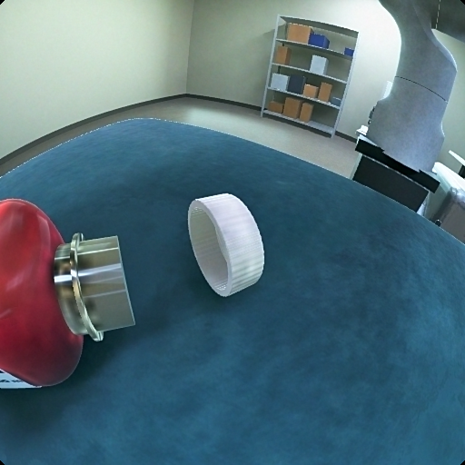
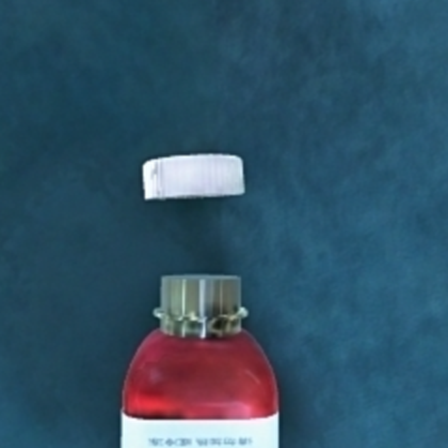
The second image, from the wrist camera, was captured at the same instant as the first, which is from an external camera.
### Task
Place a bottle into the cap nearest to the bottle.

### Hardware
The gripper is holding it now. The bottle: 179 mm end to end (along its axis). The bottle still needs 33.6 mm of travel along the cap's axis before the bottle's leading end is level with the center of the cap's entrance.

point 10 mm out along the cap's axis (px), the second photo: x=196, y=221
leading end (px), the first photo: x=124, y=280
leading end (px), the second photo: x=201, y=276
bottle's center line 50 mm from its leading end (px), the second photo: x=200, y=396
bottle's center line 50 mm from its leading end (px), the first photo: x=8, y=298
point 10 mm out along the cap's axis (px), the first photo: x=182, y=257
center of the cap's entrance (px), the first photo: x=206, y=249
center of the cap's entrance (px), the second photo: x=195, y=196
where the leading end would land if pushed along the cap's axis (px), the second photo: x=196, y=196
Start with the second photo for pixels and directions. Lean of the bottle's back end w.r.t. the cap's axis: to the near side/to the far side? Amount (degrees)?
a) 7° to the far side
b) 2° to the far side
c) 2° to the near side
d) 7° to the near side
d
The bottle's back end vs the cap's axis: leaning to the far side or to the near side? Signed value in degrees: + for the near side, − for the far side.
7
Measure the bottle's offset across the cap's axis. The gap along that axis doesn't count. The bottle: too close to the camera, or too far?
Too far
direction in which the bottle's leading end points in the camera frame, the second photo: [0.01, -1.00, 0.02]
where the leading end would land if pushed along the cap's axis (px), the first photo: x=206, y=253
